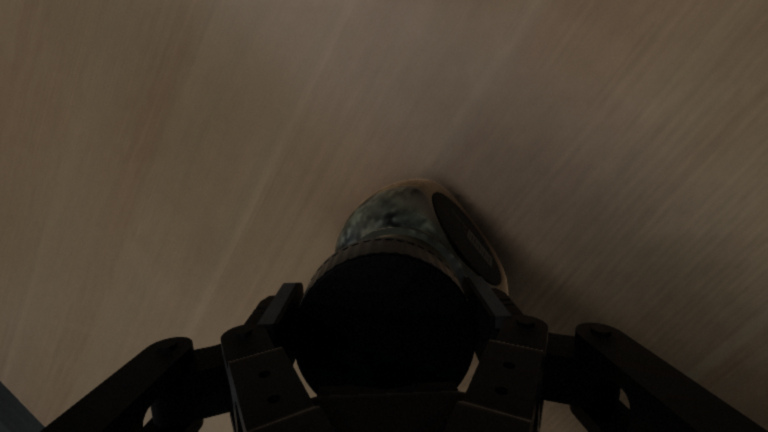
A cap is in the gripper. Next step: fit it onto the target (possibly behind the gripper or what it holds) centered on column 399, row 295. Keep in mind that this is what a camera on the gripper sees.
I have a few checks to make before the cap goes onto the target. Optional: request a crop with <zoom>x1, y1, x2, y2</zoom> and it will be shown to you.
<zoom>320, 132, 620, 432</zoom>
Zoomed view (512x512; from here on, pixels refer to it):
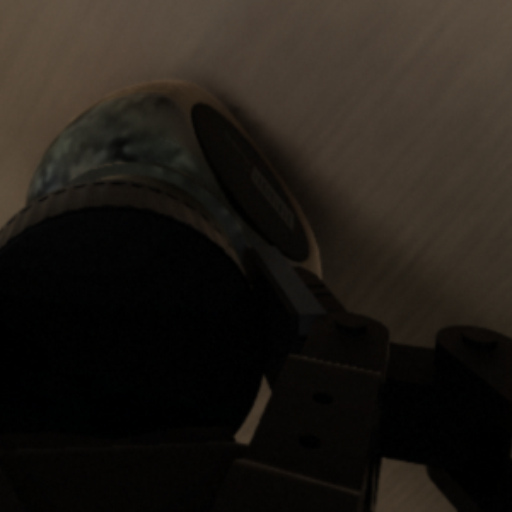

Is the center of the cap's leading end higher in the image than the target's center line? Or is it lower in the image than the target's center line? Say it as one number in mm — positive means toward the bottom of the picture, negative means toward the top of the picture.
-0.1

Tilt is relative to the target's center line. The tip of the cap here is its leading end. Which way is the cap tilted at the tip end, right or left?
Left

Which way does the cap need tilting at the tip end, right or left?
Right
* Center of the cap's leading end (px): (109, 313)
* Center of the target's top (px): (136, 279)
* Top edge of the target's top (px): (137, 162)
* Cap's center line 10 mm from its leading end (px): (110, 334)
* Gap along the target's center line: 21.7 mm
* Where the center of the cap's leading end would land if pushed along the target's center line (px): (135, 278)
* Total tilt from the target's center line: 20 degrees
